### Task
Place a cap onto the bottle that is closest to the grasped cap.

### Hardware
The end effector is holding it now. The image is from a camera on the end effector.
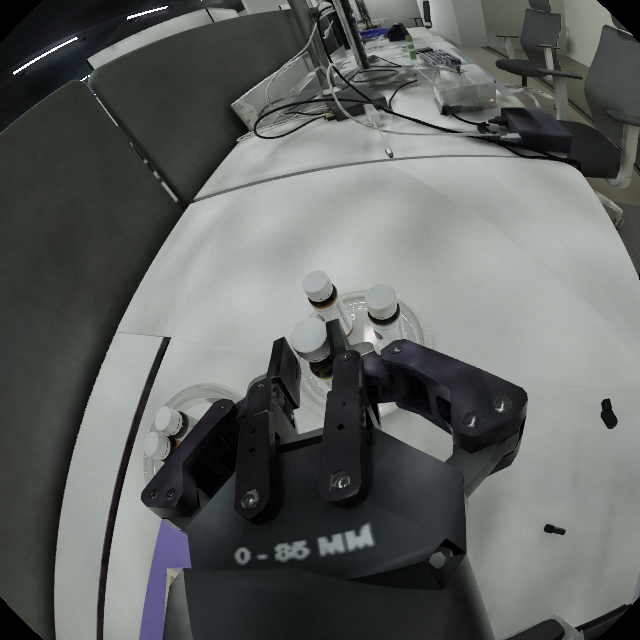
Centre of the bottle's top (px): x=320, y=356
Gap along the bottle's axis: 29 mm

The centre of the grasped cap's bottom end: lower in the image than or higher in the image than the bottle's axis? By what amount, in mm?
Lower, 7 mm

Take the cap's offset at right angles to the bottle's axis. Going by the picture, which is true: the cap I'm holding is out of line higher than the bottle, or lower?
lower
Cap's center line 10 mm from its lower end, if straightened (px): x=309, y=337
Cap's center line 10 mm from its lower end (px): x=310, y=337
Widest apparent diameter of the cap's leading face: 36 px
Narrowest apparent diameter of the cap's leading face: 31 px

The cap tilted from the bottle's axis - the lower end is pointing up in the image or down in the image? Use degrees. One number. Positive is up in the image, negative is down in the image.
0
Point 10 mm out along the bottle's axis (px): x=315, y=349
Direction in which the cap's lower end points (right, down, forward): [0.29, 0.51, 0.81]

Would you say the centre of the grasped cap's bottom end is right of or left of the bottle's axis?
Right

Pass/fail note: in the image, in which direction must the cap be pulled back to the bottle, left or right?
Left
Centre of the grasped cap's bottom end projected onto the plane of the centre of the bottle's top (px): x=330, y=364
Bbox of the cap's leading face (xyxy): [298, 329, 333, 362]
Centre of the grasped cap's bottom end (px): x=315, y=345
